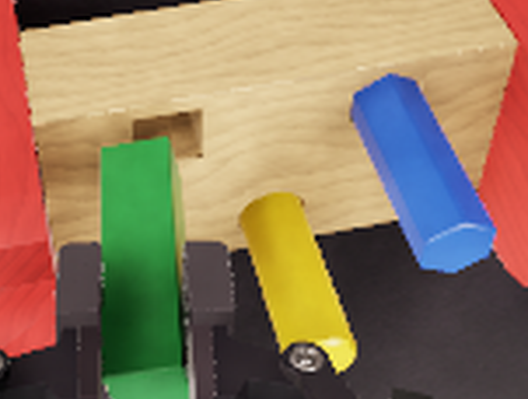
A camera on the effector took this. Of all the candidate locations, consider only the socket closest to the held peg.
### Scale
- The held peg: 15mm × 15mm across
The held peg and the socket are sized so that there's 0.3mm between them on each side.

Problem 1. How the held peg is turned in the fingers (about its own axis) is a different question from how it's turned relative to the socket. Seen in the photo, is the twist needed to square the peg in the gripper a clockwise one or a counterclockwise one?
It's a clockwise twist.

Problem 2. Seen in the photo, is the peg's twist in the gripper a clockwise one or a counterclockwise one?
It's a counterclockwise twist.

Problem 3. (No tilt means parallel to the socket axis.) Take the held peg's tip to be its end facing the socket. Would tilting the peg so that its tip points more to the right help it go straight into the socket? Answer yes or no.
no

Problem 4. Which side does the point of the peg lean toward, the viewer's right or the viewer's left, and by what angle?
The viewer's right, 9°

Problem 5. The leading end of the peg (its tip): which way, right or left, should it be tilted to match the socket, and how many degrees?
Left, 9°

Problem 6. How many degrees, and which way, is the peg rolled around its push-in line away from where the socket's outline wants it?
10° counterclockwise.

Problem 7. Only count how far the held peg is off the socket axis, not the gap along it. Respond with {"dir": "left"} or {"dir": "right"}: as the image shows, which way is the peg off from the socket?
{"dir": "left"}

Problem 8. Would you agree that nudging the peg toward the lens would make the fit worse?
Yes

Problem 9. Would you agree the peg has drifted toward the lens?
Yes
